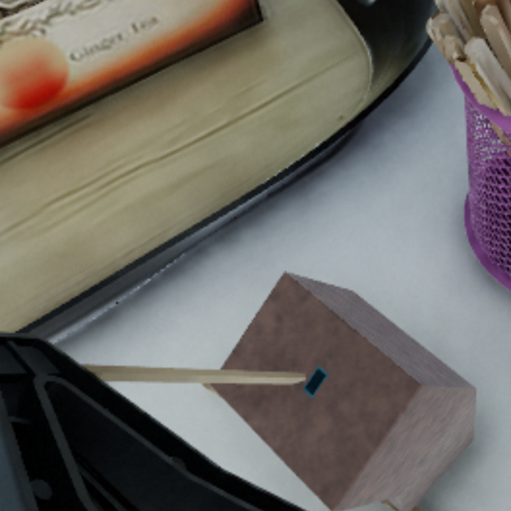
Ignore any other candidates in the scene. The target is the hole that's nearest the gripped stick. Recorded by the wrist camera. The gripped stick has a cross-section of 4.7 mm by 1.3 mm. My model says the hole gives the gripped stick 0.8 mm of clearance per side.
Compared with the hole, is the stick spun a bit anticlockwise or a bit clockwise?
clockwise
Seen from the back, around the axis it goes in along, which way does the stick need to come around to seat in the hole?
Counterclockwise
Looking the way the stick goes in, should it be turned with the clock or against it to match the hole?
Against it
